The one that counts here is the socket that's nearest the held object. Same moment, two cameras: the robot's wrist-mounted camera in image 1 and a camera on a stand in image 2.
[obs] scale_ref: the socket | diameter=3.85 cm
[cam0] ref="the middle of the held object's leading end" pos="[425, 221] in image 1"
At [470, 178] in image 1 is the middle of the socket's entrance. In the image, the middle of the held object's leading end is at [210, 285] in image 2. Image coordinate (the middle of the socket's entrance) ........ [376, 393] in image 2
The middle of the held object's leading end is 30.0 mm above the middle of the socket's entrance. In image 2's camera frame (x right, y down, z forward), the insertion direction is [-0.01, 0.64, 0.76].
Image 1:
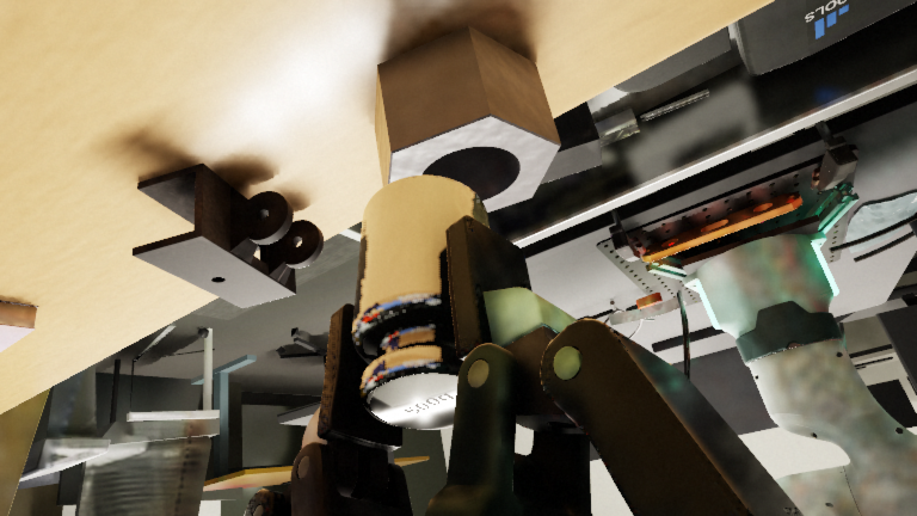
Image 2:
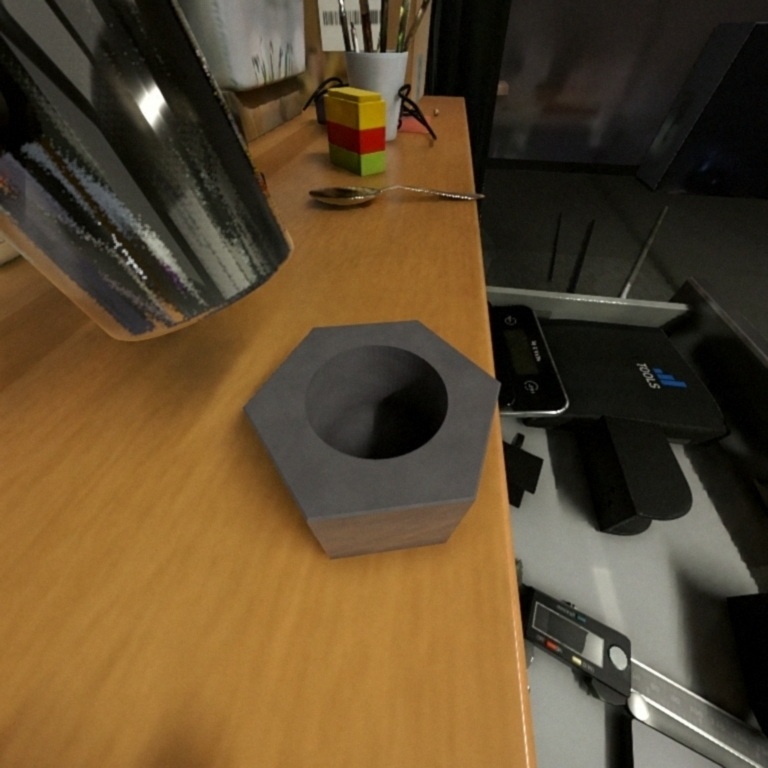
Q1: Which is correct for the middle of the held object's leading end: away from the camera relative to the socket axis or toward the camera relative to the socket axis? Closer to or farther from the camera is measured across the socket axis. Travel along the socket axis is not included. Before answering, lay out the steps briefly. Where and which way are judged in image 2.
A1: Image 2: leading end at [210, 285], socket at [376, 393]
Image 1: leading end at [425, 221], socket at [470, 178]
Let g be the gap along the axis, d the offset away from image 2's camera, and s the offset to the right in image 2
s ≈ -30.4 mm
In image 2 it looks 22.2 mm out along the axis: 0.62 g + 0.75 d + 0.24 s = 22.2
In image 1 it looks 9.7 mm out along the axis: 0.85 g - 0.43 d + 0.31 s = 9.7
Solving: g = 29.9 mm, d = 14.6 mm
=> away
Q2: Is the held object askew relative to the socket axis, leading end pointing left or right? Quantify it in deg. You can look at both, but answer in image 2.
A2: right, 14°
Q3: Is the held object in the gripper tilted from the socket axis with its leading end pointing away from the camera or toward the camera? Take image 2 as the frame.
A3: toward
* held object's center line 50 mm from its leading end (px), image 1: [428, 366]
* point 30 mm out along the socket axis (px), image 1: [485, 249]
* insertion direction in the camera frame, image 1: [-0.18, -0.90, 0.41]
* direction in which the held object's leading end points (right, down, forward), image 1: [-0.05, -0.75, 0.66]
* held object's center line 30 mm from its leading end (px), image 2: [64, 85]
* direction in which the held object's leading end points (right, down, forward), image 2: [0.29, 0.70, 0.65]
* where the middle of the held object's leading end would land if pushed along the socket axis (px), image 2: [256, 382]
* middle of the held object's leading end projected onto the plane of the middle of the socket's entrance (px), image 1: [411, 141]
